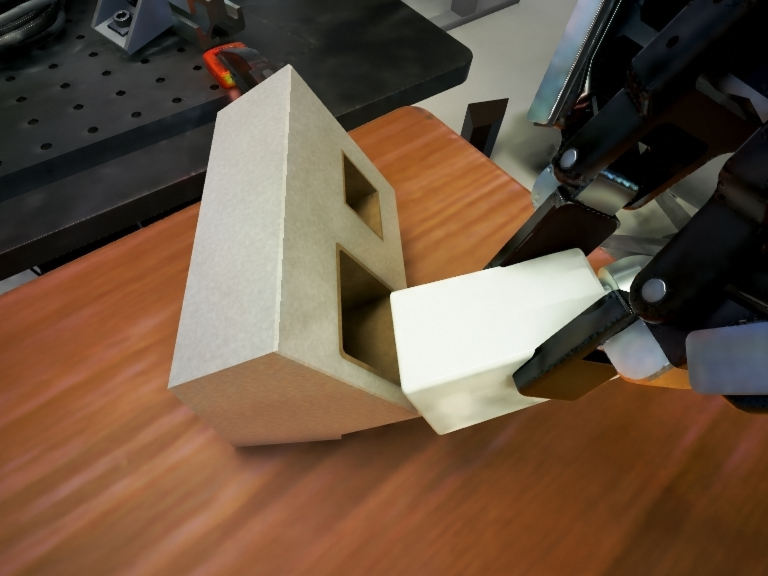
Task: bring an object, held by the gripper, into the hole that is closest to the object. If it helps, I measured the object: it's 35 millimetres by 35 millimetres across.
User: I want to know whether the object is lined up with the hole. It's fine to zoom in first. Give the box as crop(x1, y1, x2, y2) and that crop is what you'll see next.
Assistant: crop(300, 200, 670, 570)
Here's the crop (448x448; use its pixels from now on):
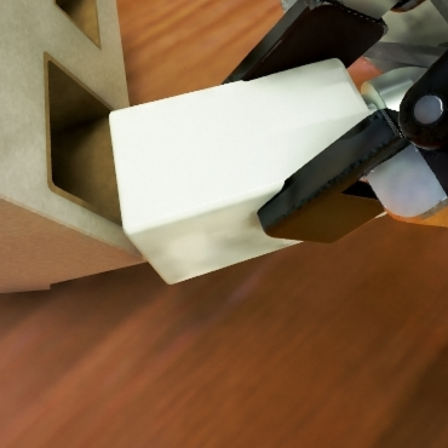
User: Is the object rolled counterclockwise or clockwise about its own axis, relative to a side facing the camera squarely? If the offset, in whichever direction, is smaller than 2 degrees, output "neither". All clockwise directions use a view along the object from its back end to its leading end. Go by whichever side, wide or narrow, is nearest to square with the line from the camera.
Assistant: Clockwise
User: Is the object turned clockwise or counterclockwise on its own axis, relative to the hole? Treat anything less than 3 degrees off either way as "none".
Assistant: Clockwise
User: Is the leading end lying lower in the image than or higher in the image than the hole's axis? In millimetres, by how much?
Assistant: Lower, 18.4 mm
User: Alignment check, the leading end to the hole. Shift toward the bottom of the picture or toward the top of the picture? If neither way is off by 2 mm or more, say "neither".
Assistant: Up
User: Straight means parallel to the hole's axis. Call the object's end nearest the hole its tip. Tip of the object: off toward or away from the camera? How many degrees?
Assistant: Toward, 10°
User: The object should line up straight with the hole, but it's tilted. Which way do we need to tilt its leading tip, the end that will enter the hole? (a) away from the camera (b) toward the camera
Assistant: a
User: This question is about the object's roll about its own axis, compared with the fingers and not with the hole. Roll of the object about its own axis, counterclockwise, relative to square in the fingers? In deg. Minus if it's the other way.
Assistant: -2
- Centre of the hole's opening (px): x=87, y=142
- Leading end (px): x=137, y=199
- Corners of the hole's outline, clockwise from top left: x=47, y=57, x=113, y=112, x=125, y=222, x=51, y=184
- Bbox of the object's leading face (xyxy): [106, 110, 167, 287]
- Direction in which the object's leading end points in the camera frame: [-0.92, 0.31, 0.23]
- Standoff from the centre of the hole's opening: 9.3 mm
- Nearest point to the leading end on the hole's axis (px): x=117, y=132
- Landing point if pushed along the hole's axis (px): x=106, y=208
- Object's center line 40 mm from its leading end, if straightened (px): x=290, y=156
